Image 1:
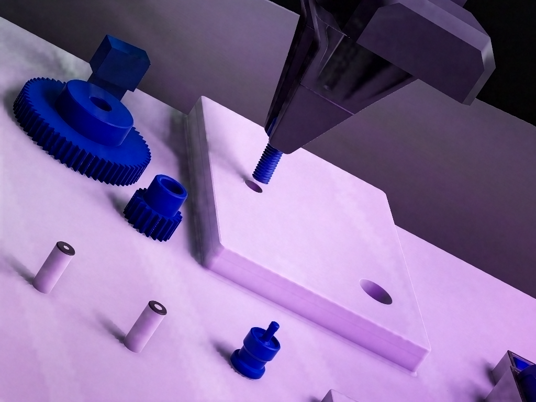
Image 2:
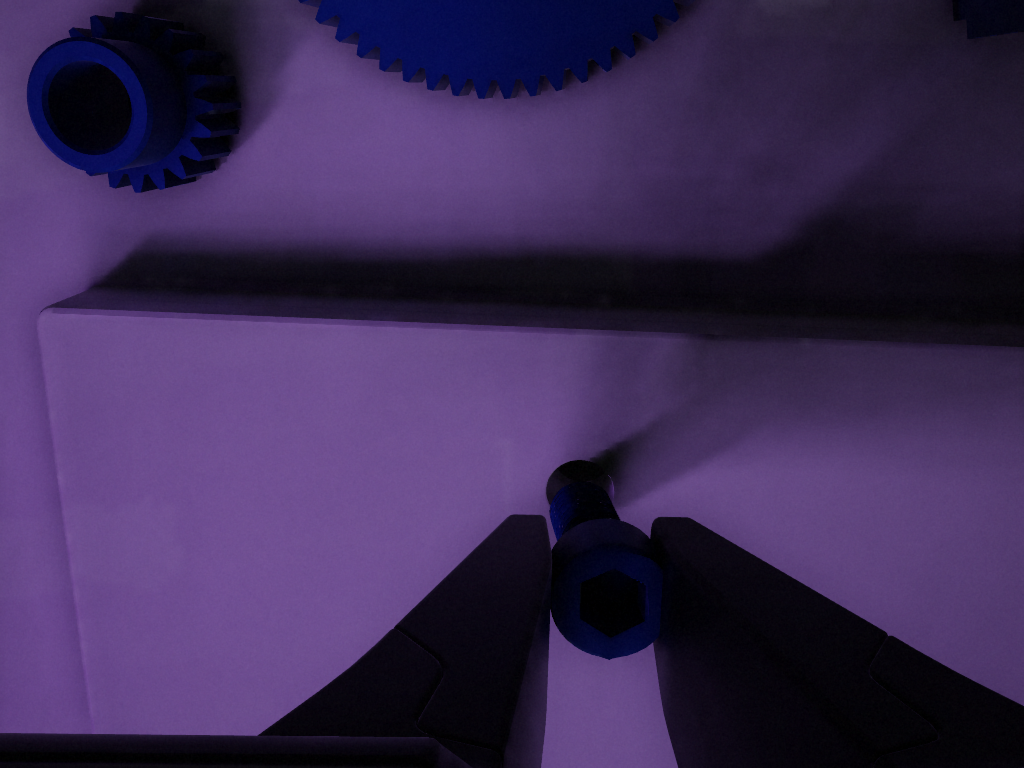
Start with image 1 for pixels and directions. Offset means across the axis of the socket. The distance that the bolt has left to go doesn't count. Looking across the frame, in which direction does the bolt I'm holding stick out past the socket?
To the right.

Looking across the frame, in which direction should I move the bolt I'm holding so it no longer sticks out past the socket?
To the left.

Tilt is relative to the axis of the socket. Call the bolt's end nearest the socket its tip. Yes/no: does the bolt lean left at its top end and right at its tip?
yes

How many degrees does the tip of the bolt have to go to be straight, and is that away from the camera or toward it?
3.4°, away from the camera

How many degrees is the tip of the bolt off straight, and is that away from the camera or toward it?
3.4°, toward the camera

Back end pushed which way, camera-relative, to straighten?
Toward the camera.
